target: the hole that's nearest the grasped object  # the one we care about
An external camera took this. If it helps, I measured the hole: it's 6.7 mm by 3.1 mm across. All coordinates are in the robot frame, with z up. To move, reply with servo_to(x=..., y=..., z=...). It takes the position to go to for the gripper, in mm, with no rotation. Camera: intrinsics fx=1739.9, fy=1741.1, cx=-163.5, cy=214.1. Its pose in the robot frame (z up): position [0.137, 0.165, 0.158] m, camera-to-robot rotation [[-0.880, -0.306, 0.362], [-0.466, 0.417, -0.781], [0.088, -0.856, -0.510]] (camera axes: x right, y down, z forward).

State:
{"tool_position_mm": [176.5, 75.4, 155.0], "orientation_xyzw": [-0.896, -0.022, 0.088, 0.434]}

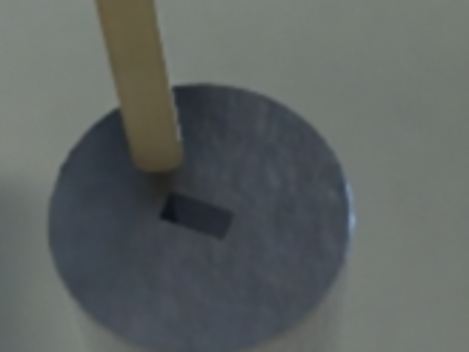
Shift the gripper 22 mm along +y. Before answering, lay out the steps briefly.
Now at [176.5, 75.4, 155.0]
Move by [0.0, 22.0, 0.0]
x: 176.5 + 0.0 = 176.5
y: 75.4 + 22.0 = 97.4
z: 155.0 + 0.0 = 155.0
Answer: servo_to(x=176.5, y=97.4, z=155.0)
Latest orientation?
[-0.896, -0.022, 0.088, 0.434]
